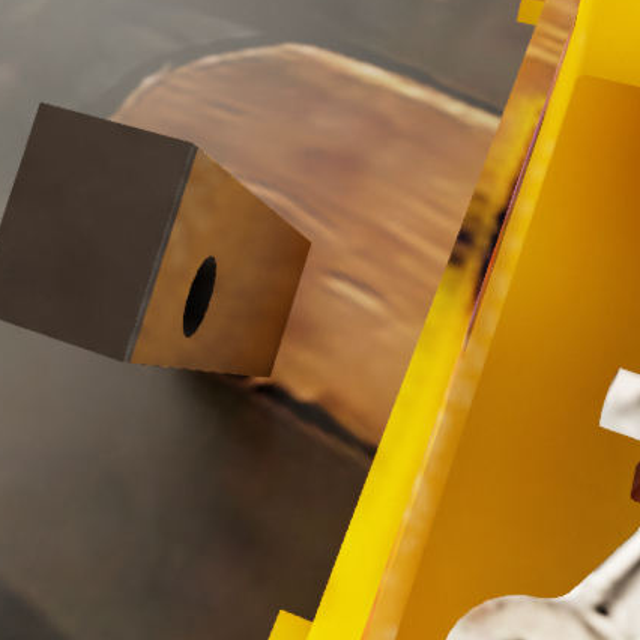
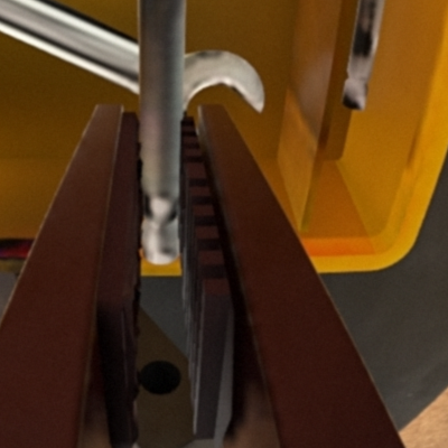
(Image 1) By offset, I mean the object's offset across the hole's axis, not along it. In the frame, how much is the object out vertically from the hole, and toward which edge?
3 mm, toward the top edge
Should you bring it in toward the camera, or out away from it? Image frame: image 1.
Out away from it
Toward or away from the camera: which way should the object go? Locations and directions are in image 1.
Away from the camera
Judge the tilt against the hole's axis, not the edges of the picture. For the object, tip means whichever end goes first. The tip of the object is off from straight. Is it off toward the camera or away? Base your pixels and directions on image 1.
toward
